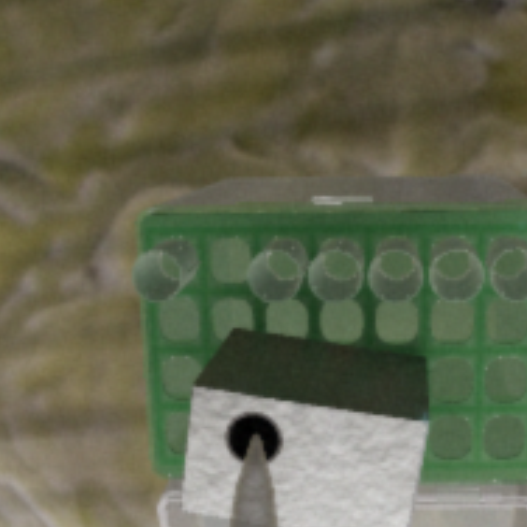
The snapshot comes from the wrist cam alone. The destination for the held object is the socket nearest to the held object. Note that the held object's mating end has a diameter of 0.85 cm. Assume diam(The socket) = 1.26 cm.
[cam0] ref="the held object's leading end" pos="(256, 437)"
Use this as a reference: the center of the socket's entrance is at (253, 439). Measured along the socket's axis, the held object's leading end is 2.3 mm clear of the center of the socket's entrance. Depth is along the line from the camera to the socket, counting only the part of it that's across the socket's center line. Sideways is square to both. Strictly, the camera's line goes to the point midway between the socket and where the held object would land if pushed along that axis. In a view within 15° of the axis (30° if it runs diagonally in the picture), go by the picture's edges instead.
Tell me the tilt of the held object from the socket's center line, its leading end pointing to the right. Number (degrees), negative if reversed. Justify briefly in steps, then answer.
Leading end at (256, 437)
50 mm back along its center line: (253, 519)
If it were straight, that would be at (216, 525)
The difference has a component of 31.4 px to the right
At about 5.13 px/mm, that's 31.4 / 5.13 = 6.1 mm
Its tail end leans asin(6.1 / 50) = 7° that way, so its leading end points to the left
Answer: -7
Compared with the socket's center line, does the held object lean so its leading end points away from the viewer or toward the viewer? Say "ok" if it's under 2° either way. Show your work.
Leading end at (256, 437)
50 mm back along its center line: (253, 519)
If it were straight, that would be at (216, 525)
The difference has a component of 18.8 px toward the viewer
At about 4.48 px/mm, that's 18.8 / 4.48 = 4.2 mm
Its tail end leans asin(4.2 / 50) = 5° that way, so its leading end points away from the viewer
Answer: Away
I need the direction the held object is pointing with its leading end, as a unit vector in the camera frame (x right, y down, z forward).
[-0.03, -0.11, 0.99]
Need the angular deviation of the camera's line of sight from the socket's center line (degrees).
23°
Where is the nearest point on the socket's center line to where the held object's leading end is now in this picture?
(252, 442)
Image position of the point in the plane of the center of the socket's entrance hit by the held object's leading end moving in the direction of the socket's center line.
(257, 433)
